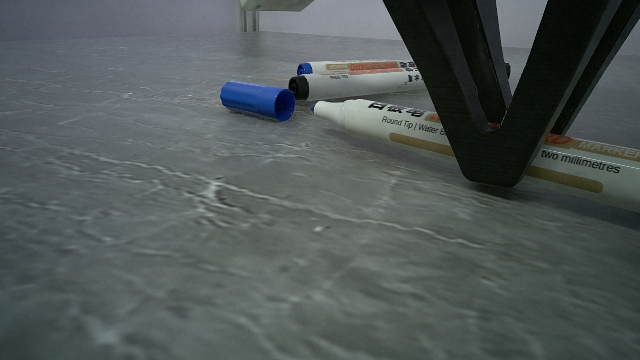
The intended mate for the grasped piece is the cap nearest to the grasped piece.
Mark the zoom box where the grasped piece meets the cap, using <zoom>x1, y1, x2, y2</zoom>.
<zoom>240, 20, 390, 170</zoom>
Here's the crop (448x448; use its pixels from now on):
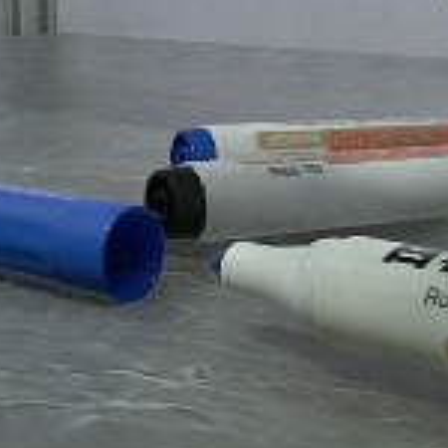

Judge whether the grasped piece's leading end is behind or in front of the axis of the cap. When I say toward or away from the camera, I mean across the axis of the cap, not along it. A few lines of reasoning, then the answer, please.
Leading end at (212, 261), cap at (134, 254)
Gap along the axis ≈ 17.3 mm
Pushed straight in, it lands at (115, 243)
Its miss has a component of 20.5 px toward the viewer
Scale that way ≈ 4.58 px/mm
Offset = 20.5 / 4.58 = 4.5 mm
Final answer: in front

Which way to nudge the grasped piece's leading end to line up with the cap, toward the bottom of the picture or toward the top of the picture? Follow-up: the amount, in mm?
down, 1.1 mm

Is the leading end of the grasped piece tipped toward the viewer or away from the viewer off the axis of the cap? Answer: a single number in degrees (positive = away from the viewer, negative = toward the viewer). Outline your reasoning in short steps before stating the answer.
Leading end at (212, 261)
30 mm back along its center line: (389, 301)
If it were straight, that would be at (409, 299)
The difference has a component of 16.9 px toward the viewer
At about 3.94 px/mm, that's 16.9 / 3.94 = 4.3 mm
Its back end leans asin(4.3 / 30) = 8° that way, so its leading end points away from the viewer
Final answer: 8

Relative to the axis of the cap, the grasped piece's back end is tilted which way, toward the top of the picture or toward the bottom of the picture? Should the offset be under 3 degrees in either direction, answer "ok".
ok

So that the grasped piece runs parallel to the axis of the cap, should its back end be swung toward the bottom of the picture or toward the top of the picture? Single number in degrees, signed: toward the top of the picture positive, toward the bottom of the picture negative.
1

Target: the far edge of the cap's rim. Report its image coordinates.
(160, 259)

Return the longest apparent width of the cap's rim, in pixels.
87 px

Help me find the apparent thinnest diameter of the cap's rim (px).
55 px

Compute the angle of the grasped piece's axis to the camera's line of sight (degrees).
45 degrees

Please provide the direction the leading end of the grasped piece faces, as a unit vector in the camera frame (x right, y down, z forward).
[-0.71, -0.27, 0.65]

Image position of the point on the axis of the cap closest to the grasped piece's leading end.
(230, 273)
